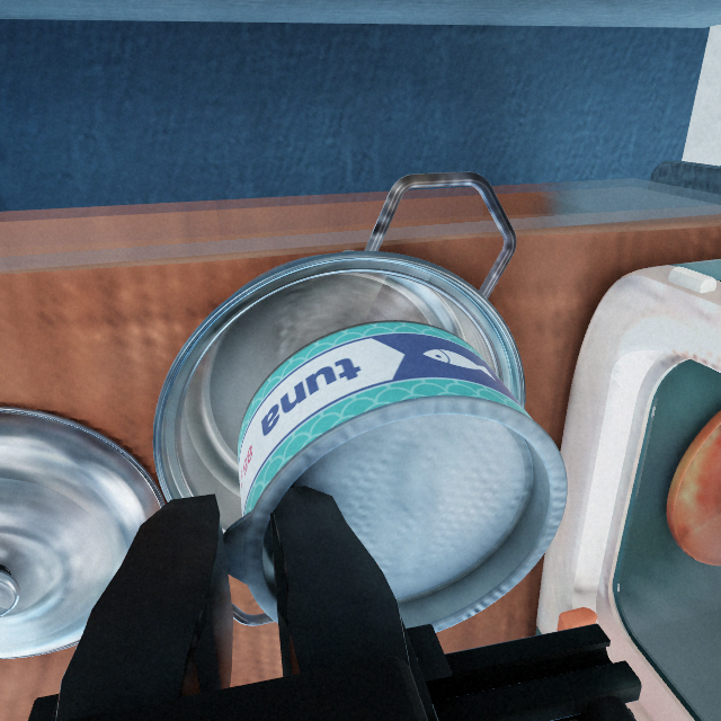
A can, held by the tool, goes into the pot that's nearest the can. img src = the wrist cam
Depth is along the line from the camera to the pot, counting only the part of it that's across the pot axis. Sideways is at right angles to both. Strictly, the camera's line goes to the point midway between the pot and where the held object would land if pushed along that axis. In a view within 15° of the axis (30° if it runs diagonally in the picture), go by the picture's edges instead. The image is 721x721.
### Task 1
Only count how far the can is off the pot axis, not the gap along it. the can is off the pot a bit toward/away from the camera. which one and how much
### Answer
toward, 7.0 mm

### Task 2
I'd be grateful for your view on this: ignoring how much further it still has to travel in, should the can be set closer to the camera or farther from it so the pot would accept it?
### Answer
farther
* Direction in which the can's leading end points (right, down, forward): [-0.23, -0.49, 0.84]
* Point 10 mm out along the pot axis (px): (362, 460)
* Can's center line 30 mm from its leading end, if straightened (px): (413, 520)
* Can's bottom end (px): (373, 439)
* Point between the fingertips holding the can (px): (249, 541)

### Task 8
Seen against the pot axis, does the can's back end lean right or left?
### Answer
Left

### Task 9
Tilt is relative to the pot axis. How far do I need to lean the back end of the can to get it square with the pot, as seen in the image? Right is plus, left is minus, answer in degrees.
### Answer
3°
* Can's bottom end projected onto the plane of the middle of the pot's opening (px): (360, 412)

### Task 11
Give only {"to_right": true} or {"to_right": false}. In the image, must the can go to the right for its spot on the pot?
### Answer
{"to_right": false}

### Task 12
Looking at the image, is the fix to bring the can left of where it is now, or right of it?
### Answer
The fix is to bring it left.
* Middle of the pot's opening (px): (353, 439)
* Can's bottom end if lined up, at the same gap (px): (366, 468)

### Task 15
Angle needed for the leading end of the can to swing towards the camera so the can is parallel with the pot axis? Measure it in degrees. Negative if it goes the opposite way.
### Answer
-5

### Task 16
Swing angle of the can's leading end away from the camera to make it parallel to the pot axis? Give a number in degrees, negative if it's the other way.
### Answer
5
